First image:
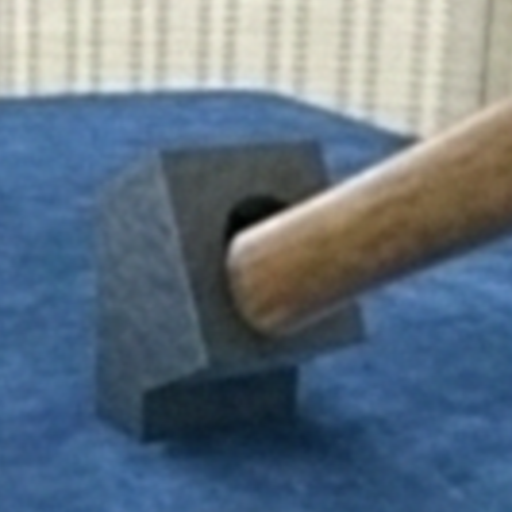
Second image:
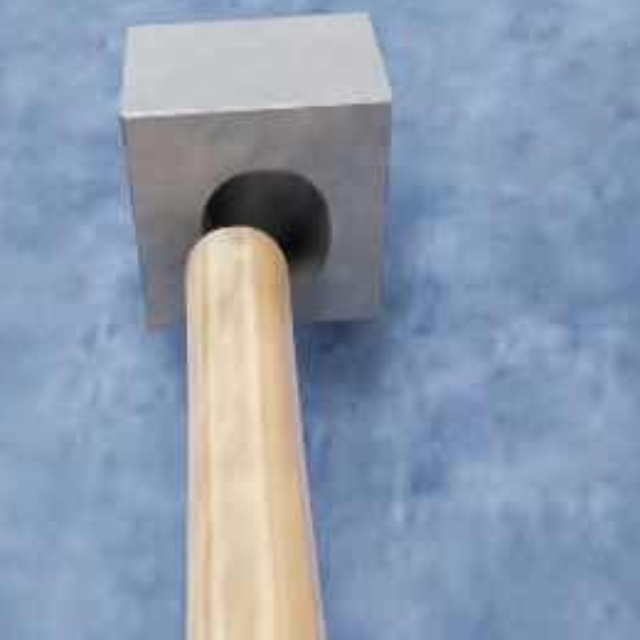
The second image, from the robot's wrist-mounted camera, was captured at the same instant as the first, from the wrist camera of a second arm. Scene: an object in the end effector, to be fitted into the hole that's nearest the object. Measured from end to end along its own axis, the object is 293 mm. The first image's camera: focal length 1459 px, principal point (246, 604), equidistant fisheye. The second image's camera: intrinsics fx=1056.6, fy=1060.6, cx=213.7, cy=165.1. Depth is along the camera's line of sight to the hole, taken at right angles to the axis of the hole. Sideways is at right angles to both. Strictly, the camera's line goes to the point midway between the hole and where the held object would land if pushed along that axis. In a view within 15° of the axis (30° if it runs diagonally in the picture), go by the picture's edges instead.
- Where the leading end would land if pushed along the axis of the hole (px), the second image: (236, 265)
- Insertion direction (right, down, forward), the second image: [-0.02, -0.58, 0.81]
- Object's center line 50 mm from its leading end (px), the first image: (383, 226)
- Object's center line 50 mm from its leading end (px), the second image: (248, 479)
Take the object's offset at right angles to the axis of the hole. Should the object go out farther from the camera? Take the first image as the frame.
Yes
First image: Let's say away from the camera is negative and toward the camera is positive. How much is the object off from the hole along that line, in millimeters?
+8.0 mm
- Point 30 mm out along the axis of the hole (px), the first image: (340, 223)
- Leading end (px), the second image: (237, 274)
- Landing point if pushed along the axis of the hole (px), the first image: (257, 287)
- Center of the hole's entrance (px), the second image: (266, 235)
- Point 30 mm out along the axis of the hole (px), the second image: (277, 344)
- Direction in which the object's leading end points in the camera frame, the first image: [-0.51, 0.07, 0.86]
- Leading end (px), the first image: (263, 284)
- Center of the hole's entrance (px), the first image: (271, 256)
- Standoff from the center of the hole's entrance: 2.9 mm
